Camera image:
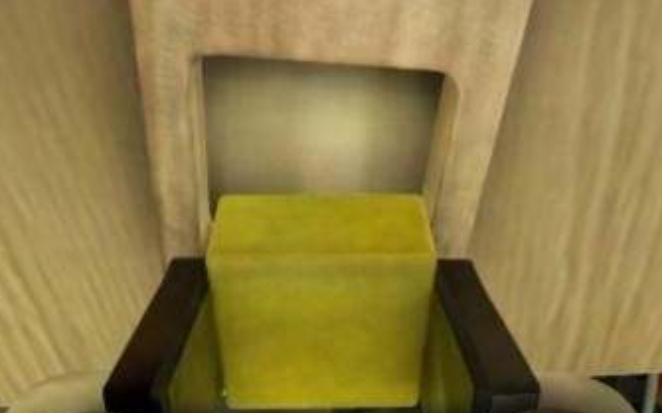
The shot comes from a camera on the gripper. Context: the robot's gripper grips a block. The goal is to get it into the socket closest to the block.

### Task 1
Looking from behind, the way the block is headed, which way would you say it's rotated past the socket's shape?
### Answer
Counterclockwise.

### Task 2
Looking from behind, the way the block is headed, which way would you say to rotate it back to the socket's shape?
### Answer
Clockwise.

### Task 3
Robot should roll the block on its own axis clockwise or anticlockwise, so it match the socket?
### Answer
clockwise

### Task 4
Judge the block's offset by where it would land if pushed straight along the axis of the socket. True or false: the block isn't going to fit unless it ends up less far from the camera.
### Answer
True

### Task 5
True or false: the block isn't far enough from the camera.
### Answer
False

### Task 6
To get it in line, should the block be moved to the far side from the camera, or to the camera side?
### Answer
To the camera side, 13.9 mm.

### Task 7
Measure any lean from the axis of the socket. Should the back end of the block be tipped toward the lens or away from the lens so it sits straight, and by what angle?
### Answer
Away from the lens, 3°

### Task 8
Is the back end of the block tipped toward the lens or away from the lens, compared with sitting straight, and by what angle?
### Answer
Toward the lens, 3°

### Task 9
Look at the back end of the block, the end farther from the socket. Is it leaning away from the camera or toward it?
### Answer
Toward it
